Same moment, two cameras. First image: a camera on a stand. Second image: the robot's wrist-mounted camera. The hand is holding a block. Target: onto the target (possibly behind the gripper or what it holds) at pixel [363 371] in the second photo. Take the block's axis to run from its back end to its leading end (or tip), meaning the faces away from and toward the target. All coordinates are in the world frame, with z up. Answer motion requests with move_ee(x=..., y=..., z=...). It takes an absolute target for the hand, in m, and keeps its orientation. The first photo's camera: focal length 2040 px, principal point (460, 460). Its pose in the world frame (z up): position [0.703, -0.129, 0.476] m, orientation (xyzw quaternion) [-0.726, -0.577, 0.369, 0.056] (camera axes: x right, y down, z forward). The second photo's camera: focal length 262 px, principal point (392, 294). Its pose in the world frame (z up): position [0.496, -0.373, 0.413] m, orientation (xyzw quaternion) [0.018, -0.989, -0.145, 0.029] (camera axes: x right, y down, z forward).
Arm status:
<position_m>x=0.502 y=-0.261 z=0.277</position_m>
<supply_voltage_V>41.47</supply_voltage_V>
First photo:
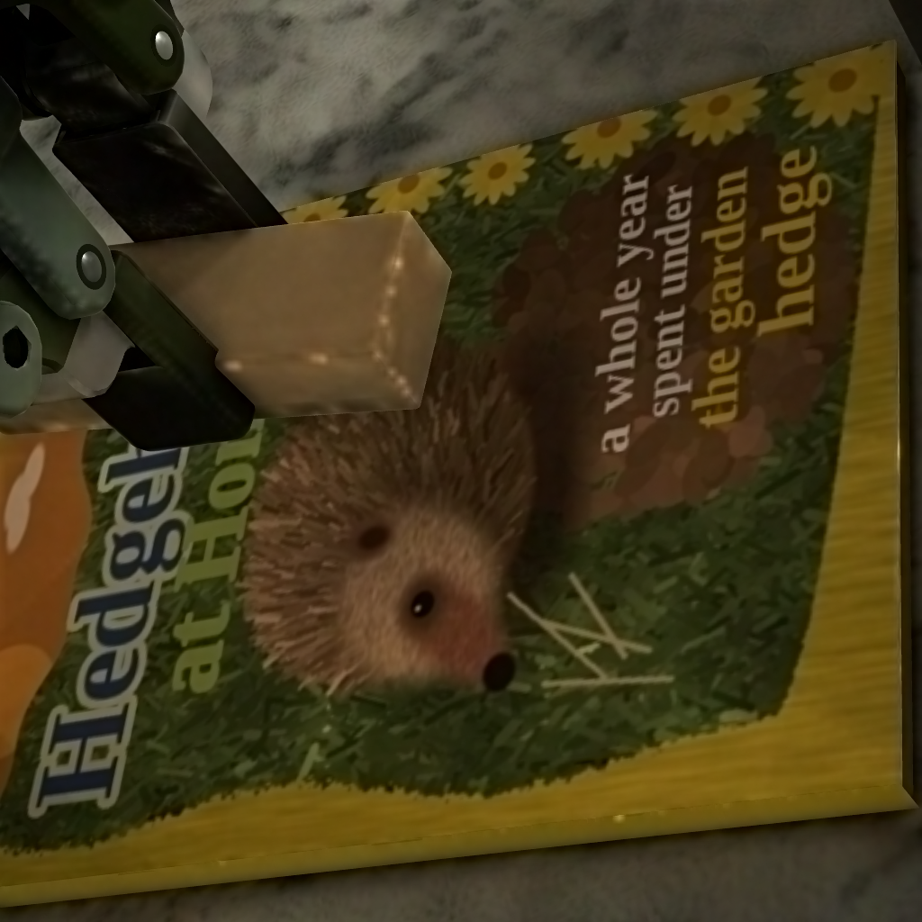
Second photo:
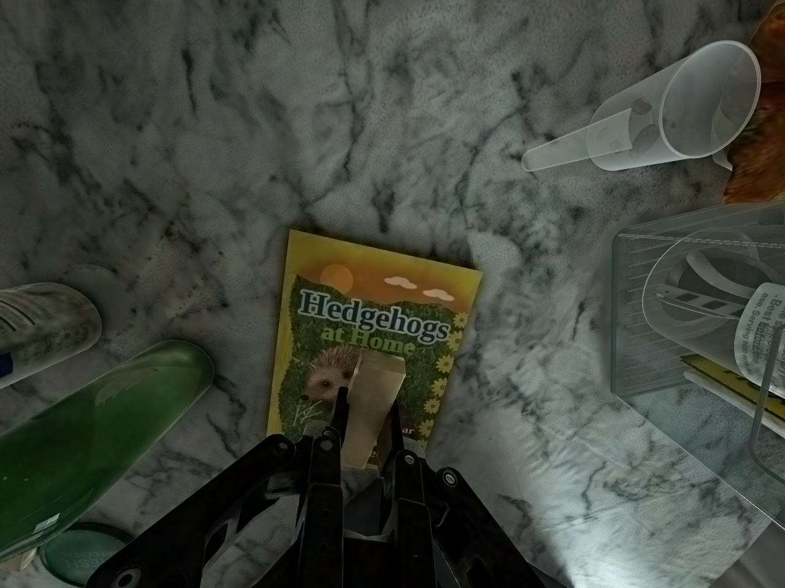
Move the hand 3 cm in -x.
move_ee(x=0.472, y=-0.261, z=0.277)
